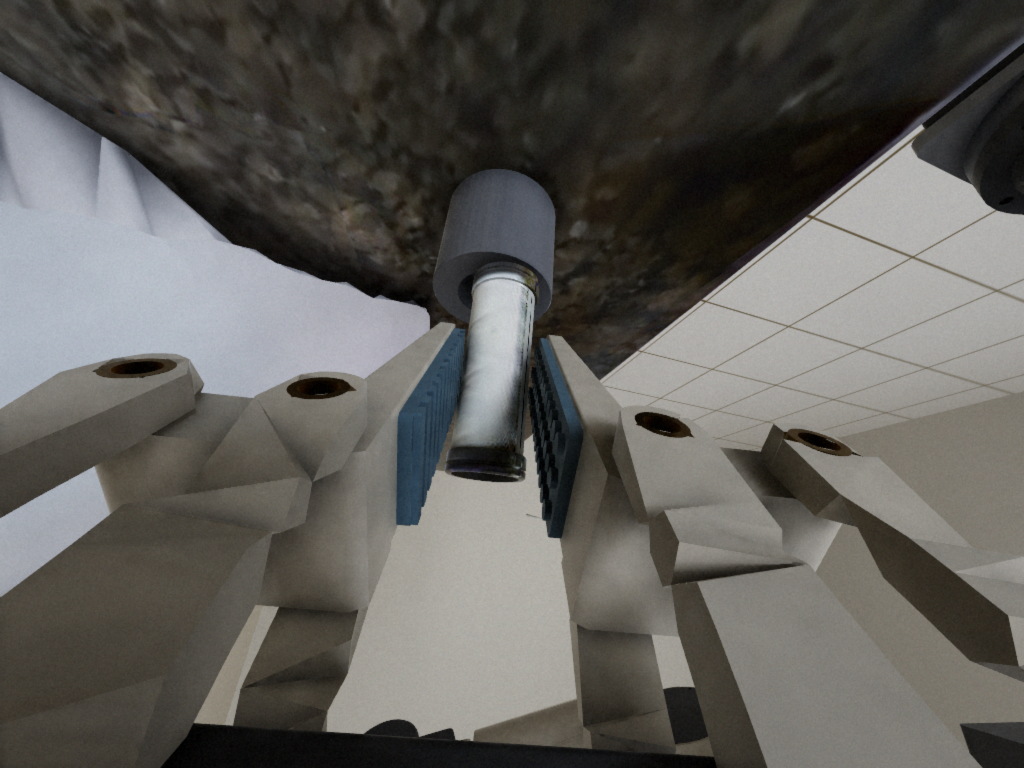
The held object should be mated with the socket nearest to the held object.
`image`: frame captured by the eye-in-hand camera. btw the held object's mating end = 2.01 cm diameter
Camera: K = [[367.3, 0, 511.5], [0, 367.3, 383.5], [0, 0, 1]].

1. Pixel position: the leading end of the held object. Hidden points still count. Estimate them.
(506, 282)
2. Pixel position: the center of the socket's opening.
(492, 296)
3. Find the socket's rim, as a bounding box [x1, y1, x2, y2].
[457, 271, 526, 316]
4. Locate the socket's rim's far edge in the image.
(490, 316)
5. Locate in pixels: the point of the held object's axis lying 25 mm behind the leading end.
(498, 355)
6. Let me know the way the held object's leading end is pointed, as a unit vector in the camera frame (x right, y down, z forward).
[0.08, -0.93, 0.37]
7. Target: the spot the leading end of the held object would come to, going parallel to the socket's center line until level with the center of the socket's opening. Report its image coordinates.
(507, 276)
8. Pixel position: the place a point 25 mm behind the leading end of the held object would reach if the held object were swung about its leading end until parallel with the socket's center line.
(498, 352)
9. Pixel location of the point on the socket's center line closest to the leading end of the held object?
(491, 301)
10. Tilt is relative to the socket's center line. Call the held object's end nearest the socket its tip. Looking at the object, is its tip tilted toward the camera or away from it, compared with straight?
toward
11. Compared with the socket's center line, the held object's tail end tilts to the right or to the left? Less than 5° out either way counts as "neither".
neither
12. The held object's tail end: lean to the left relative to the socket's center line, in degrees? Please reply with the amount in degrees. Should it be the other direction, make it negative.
0
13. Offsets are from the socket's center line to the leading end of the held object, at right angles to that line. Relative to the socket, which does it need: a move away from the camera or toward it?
away
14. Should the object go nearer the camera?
No
